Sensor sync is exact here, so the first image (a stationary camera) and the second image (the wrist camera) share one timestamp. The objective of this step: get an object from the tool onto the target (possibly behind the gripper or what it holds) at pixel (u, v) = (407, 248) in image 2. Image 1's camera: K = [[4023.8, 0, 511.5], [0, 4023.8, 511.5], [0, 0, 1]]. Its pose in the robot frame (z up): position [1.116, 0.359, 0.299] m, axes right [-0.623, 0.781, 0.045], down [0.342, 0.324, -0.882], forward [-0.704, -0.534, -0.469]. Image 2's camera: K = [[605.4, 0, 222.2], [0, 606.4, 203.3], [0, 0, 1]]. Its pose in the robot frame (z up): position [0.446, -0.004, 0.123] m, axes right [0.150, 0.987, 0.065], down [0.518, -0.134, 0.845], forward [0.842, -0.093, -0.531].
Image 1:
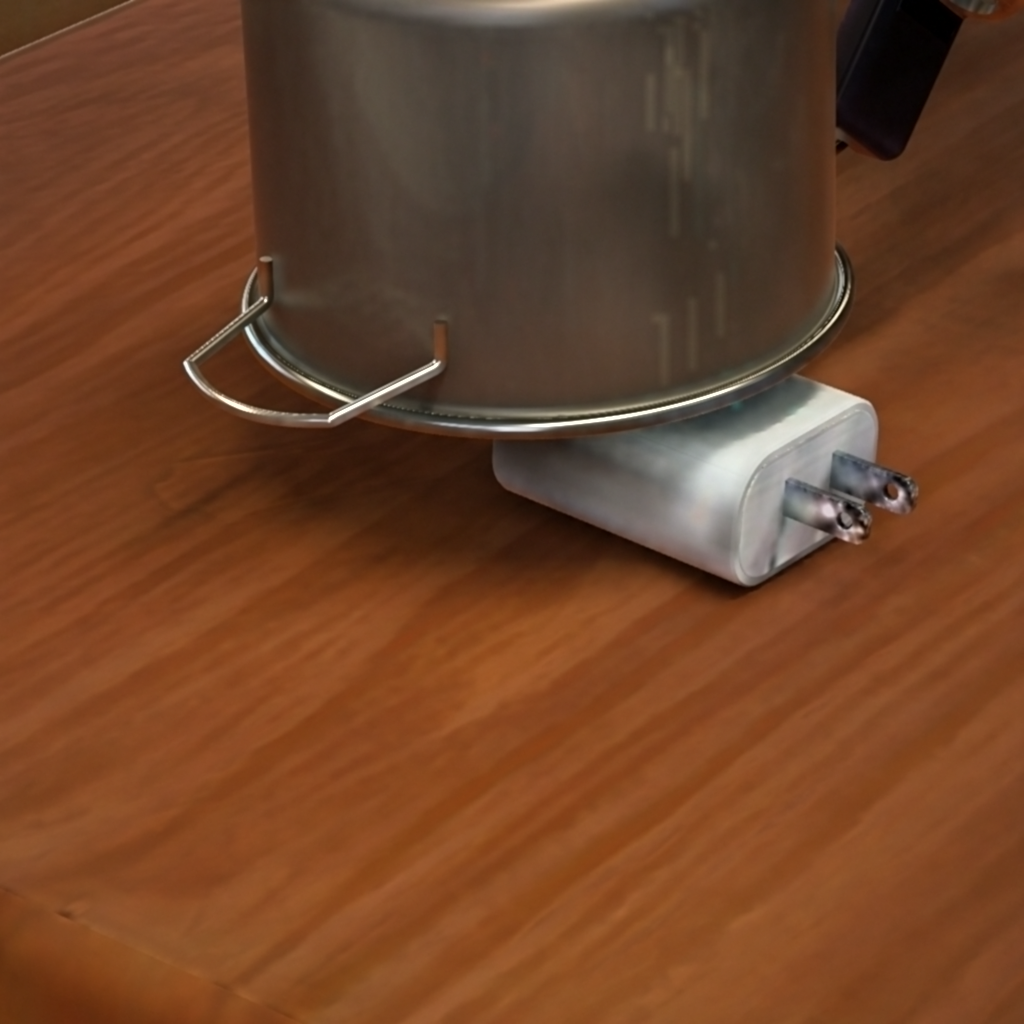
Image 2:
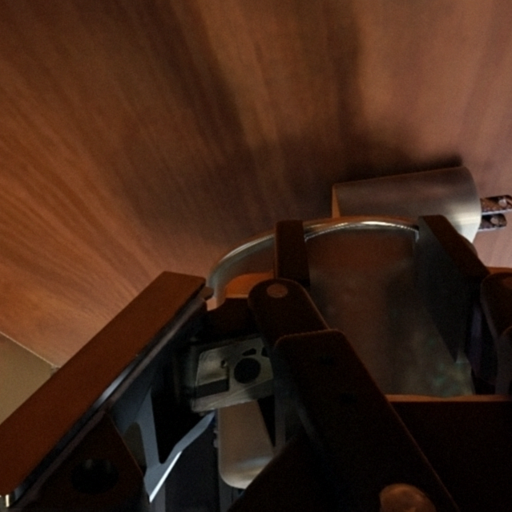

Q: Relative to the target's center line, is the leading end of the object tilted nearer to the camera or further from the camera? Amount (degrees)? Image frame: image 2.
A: nearer, 3 deg

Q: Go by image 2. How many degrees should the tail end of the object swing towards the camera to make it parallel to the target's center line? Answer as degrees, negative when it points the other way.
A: 3

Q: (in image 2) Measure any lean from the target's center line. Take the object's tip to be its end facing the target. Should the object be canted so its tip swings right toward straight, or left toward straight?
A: Left

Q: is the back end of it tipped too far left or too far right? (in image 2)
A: left

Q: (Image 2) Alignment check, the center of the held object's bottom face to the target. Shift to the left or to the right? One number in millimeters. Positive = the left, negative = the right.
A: -26.2

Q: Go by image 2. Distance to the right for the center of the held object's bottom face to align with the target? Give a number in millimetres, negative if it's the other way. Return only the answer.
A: 26.2
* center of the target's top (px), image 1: [689, 378]
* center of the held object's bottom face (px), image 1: [547, 300]
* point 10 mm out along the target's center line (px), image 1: [693, 320]
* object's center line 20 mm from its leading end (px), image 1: [543, 184]
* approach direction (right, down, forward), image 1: [-0.05, 0.88, 0.47]
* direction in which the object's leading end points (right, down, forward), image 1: [0.04, 0.88, 0.48]
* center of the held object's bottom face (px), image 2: [337, 275]
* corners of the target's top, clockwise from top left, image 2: [341, 237], [483, 219], [466, 258], [340, 273]
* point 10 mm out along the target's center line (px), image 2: [413, 273]
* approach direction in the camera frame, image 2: [-0.06, -0.84, 0.53]
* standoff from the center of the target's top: 6.0 mm
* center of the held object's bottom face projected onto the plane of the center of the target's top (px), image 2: [335, 261]
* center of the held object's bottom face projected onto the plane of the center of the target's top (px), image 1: [545, 334]

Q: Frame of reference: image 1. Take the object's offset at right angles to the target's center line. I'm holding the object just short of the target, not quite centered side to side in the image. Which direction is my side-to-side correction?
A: Rightward.
